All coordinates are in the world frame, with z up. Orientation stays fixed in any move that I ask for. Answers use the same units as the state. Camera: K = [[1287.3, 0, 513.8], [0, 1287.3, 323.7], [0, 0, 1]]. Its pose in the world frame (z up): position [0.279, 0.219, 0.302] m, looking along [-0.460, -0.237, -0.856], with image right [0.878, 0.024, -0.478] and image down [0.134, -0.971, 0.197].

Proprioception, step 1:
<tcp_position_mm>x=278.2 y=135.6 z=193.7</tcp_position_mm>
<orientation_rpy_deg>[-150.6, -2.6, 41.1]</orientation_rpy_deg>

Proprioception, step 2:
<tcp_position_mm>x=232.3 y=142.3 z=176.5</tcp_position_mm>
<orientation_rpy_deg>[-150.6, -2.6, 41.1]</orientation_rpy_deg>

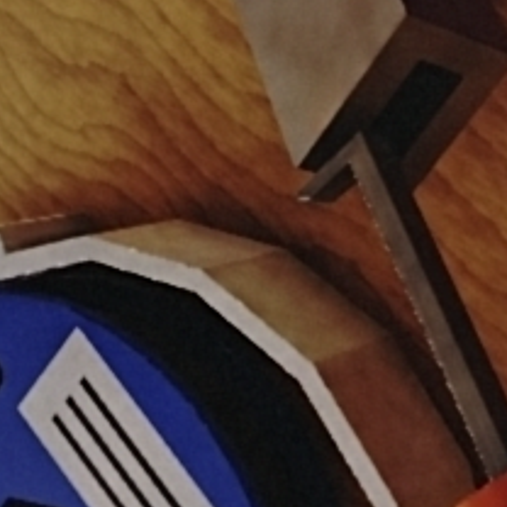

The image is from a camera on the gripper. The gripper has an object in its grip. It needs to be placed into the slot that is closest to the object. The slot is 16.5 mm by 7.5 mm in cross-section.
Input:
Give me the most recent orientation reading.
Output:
[-150.6, -2.6, 41.1]

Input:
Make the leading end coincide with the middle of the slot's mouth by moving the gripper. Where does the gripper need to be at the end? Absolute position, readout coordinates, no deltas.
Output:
x=239.4 y=148.7 z=170.9

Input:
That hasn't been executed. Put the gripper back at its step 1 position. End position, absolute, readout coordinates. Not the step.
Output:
x=278.2 y=135.6 z=193.7

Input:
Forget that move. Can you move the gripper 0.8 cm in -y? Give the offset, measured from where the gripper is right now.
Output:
x=0.0 y=-8.0 z=0.0
